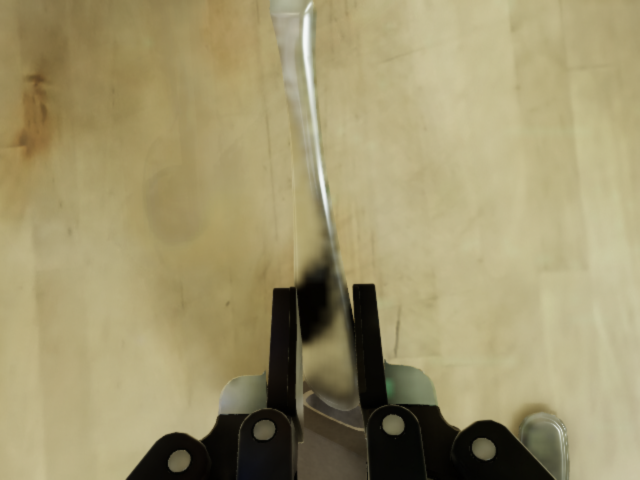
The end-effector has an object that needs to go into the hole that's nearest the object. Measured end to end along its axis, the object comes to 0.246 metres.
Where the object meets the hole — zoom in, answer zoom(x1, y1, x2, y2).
zoom(100, 110, 470, 480)
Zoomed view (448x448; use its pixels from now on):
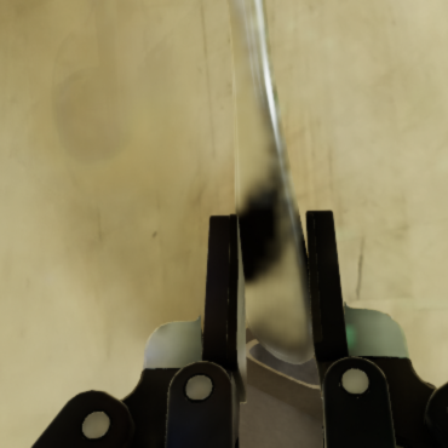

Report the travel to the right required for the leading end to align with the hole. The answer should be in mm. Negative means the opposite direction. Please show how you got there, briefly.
Leading end at (281, 353), hole at (290, 362)
Gap along the axis ≈ 4.3 mm
Pushed straight in, it lands at (283, 367)
Its miss has a component of 8.1 px to the left
Scale that way ≈ 3.76 px/mm
Offset = 8.1 / 3.76 = 2.2 mm
Final answer: 2.2

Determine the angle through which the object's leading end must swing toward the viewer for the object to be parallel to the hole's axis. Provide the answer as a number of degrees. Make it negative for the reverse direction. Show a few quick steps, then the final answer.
If it were straight, the object would be seen about 56° from end-on
It's seen about 42° from end-on
Its rear end leans 56 - 42 = 14° toward the viewer, so its leading end points away from the viewer
Final answer: 14

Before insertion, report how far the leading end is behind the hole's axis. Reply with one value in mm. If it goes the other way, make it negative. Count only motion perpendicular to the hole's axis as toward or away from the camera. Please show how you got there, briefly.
Leading end at (281, 353), hole at (290, 362)
Gap along the axis ≈ 4.3 mm
Pushed straight in, it lands at (283, 367)
Its miss has a component of 4.3 px toward the viewer
Scale that way ≈ 2.26 px/mm
Offset = 4.3 / 2.26 = 1.9 mm
Final answer: -1.9

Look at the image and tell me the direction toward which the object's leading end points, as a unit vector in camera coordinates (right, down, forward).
[0.09, 0.85, 0.52]

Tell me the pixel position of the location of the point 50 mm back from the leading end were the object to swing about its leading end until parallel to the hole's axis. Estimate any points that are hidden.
(263, 174)
